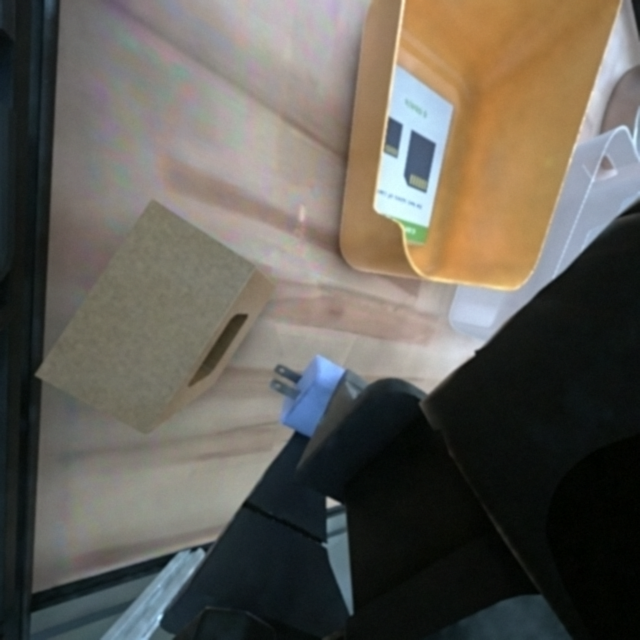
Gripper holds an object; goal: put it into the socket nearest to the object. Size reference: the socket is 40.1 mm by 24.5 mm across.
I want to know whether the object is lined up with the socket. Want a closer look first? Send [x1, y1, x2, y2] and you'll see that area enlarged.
[120, 200, 380, 460]
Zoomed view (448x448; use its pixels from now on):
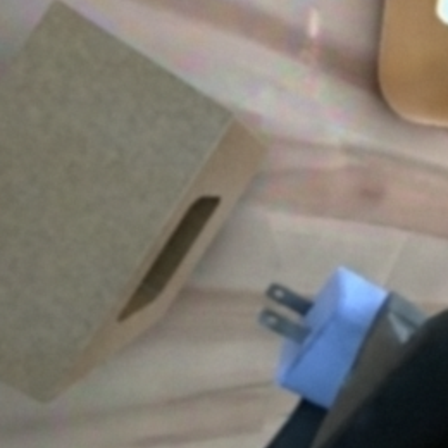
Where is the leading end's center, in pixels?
(264,299)
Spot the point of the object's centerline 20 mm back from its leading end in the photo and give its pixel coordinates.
(318,327)
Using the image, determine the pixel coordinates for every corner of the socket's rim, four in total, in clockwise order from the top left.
(196,195), (224,195), (158,298), (109,329)
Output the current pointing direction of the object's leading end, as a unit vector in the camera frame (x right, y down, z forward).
[-0.82, -0.52, -0.23]
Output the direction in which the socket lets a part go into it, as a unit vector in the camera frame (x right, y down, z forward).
[-0.84, -0.54, -0.08]
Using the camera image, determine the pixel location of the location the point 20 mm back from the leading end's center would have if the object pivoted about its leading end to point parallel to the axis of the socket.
(319,332)
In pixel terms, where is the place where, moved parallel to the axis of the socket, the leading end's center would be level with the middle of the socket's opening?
(181,249)
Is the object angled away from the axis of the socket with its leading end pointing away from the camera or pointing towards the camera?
towards
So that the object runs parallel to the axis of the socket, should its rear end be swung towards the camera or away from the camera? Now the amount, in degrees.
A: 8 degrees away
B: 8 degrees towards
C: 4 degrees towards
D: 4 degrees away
B
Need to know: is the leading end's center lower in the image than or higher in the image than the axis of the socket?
higher
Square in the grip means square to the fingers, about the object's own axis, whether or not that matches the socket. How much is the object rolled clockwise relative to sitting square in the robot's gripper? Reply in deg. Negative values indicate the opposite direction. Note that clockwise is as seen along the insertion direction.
0
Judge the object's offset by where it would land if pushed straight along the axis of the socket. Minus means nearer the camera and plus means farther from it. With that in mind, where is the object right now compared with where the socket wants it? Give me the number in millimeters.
+3.3 mm
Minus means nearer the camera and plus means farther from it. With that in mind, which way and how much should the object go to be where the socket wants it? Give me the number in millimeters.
-3.3 mm
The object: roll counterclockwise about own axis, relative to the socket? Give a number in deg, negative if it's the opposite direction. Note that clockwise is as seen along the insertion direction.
17
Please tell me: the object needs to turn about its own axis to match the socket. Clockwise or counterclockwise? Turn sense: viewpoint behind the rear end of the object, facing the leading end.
clockwise
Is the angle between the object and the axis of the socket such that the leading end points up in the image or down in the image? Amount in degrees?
3 degrees down
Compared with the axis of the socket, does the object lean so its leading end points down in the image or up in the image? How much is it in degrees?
3 degrees down
